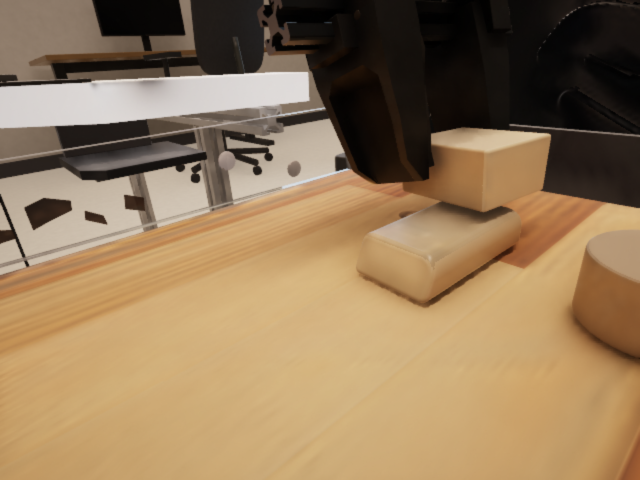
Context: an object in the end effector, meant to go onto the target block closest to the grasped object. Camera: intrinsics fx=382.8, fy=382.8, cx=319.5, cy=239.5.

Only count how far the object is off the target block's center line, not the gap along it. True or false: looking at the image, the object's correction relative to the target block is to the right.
False
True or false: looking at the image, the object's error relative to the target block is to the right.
True
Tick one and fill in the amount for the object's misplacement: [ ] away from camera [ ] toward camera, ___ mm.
Away from camera, 19.7 mm
